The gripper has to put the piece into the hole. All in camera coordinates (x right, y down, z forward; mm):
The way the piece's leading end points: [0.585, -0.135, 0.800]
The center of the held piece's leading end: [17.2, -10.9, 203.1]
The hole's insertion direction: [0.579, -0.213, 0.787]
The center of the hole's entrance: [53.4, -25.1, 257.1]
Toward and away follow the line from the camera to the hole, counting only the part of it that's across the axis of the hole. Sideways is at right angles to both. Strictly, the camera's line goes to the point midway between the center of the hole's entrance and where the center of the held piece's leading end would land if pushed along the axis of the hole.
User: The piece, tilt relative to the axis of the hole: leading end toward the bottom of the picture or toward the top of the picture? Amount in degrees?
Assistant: 4 deg down
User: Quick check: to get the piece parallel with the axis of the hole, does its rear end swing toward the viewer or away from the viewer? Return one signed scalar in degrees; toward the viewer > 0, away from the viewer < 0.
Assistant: -1
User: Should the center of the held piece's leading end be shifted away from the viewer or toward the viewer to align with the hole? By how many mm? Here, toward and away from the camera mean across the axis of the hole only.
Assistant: 3 mm away
